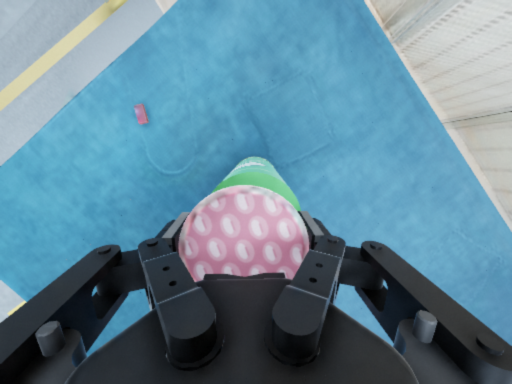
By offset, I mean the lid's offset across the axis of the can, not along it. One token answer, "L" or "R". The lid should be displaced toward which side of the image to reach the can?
R

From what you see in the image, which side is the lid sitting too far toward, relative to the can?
The left

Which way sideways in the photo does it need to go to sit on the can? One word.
right

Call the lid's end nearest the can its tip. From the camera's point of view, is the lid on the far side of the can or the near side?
The far side
